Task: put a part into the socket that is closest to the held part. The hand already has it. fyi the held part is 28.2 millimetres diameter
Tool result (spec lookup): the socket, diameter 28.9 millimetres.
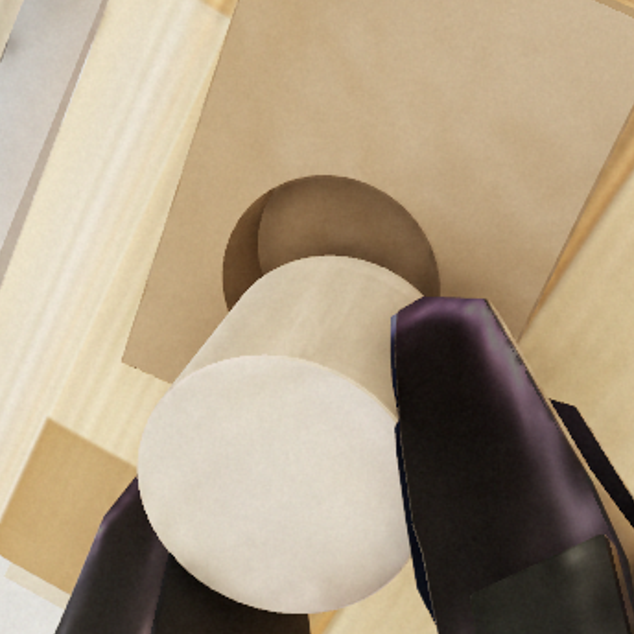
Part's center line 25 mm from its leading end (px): (290, 468)

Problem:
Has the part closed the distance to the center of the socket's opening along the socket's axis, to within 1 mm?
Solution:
No

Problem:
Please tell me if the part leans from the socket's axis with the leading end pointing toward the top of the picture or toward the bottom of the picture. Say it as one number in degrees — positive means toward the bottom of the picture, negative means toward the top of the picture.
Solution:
-2.8
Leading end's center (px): (338, 368)

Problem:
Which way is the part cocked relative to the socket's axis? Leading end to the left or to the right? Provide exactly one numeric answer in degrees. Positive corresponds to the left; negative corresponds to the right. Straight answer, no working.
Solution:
0.4
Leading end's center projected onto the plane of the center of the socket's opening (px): (360, 328)

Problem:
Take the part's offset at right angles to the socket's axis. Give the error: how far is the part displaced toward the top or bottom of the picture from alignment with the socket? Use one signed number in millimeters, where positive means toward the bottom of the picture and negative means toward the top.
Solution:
+5.5 mm

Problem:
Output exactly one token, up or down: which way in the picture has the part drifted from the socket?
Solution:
down
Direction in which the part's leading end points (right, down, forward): [0.15, -0.43, 0.89]
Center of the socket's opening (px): (329, 286)
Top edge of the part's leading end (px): (335, 254)
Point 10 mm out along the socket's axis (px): (312, 309)
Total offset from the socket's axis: 6.9 mm
